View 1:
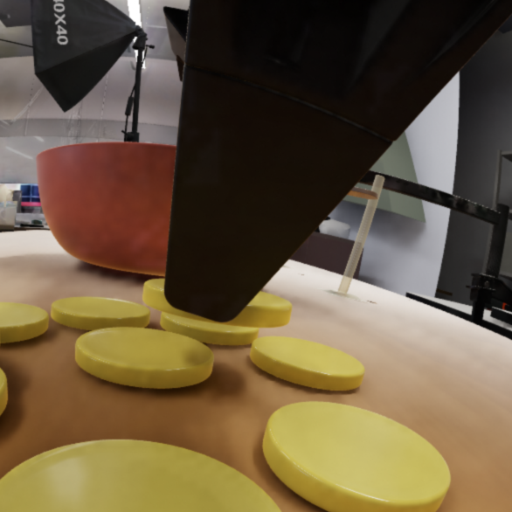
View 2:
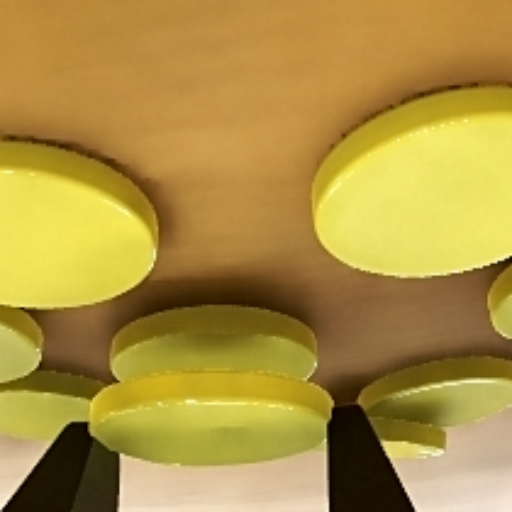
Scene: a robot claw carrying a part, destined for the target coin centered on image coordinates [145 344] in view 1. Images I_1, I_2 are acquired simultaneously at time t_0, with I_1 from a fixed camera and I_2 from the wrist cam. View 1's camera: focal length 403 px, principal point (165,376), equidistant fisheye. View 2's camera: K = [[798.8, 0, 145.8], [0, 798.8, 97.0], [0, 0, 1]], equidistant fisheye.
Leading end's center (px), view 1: (216,309)
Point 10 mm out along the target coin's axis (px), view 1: (150,296)
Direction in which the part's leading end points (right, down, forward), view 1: [-0.12, 0.93, 0.34]
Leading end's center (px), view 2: (211,409)
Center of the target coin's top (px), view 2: (213,371)
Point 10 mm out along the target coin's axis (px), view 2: (214,440)
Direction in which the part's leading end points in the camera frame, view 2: [0.04, -0.77, 0.64]
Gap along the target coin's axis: 10 mm
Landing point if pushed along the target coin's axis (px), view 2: (210,334)
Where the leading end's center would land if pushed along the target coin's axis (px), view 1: (208,356)

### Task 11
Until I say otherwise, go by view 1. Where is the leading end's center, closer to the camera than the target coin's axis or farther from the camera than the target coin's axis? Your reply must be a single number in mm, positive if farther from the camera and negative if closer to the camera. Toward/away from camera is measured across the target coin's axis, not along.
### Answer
-2

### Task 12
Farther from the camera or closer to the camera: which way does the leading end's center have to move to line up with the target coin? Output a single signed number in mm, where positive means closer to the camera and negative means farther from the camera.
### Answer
-2

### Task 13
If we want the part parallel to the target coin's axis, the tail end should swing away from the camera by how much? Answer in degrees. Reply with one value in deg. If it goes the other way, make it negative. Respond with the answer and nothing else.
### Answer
-0.8

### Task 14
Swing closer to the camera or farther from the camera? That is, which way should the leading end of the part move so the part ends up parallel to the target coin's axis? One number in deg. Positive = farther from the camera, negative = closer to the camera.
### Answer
0.8

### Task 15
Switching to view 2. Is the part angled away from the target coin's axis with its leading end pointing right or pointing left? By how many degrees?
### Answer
0.8° right

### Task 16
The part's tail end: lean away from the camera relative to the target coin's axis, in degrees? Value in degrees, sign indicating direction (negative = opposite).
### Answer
0.4

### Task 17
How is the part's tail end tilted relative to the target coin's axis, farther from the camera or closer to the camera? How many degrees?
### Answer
0.4° farther
